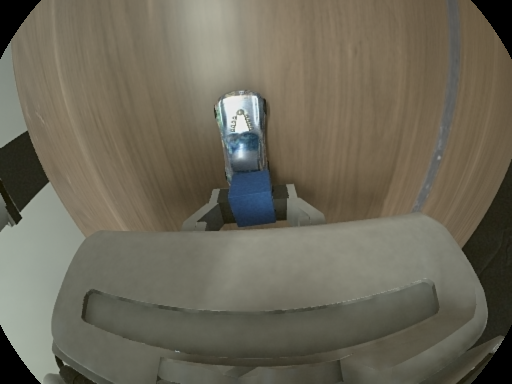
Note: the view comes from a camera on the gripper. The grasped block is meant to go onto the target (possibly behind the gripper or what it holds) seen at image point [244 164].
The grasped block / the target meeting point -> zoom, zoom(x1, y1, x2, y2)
zoom(190, 130, 300, 240)
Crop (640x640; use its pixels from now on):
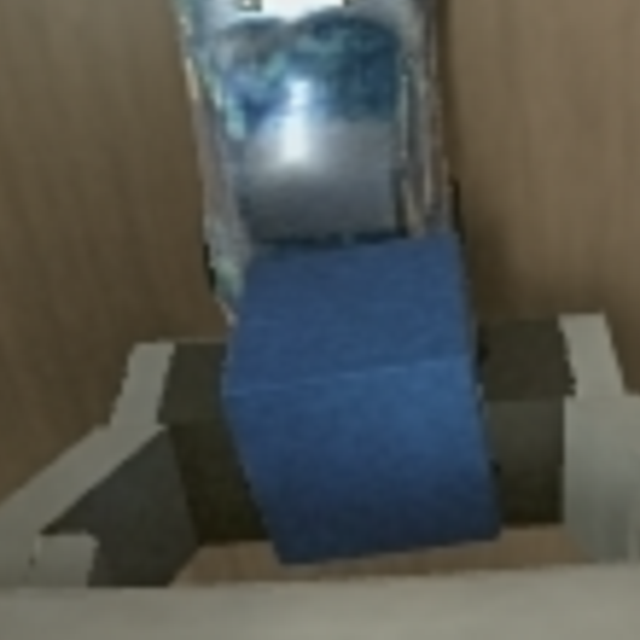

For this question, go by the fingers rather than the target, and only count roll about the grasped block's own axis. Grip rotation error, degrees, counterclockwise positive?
+6°

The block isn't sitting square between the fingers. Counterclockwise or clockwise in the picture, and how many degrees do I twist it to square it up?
Clockwise, 6°
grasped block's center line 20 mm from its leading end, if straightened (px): [369, 442]
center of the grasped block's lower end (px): [370, 334]
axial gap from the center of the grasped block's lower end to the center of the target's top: 3 mm
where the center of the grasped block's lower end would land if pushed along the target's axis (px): [370, 320]
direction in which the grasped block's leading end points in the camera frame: [0.00, -0.59, 0.81]

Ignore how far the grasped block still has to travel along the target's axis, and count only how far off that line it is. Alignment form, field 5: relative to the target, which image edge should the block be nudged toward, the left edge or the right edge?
Left edge

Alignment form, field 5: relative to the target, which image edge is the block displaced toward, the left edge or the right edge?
Right edge

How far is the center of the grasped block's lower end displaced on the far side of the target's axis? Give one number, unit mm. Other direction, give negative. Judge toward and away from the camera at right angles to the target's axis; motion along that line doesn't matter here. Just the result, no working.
16
